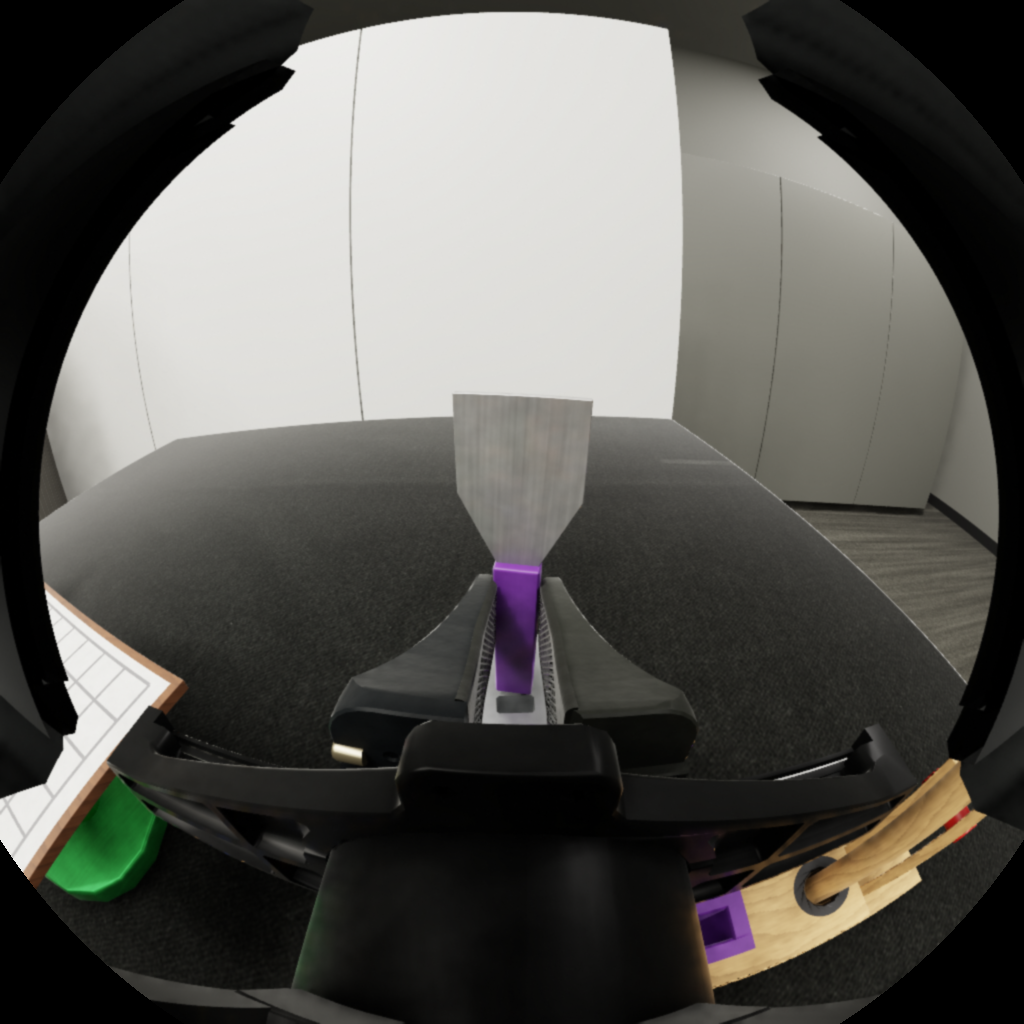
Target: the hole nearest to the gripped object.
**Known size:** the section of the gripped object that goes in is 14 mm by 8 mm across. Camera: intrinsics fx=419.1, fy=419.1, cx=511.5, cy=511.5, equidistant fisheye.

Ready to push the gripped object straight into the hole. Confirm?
Not yet. Swing the gripped object's top 4° away from the camera, pivoting on its leading end. Turn it 10° counterclockwise, as seen from its top. Move the gripped object 7.6 mm toward the camera. Then guide it straight in.
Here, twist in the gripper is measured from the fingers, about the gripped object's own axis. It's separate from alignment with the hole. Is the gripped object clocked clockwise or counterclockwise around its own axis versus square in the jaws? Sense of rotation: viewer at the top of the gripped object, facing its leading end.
clockwise
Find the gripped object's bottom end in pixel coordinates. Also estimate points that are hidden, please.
x=514, y=685
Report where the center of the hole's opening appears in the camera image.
x=515, y=704
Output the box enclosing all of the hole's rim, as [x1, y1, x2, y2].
[496, 695, 535, 713]
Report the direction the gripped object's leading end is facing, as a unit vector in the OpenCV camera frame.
[-0.01, 0.86, 0.51]
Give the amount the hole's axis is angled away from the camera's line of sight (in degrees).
37
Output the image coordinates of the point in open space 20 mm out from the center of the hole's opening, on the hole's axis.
x=515, y=670
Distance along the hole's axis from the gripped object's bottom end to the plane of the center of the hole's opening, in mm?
2.1 mm
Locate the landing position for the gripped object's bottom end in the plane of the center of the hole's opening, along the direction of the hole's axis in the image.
x=514, y=689
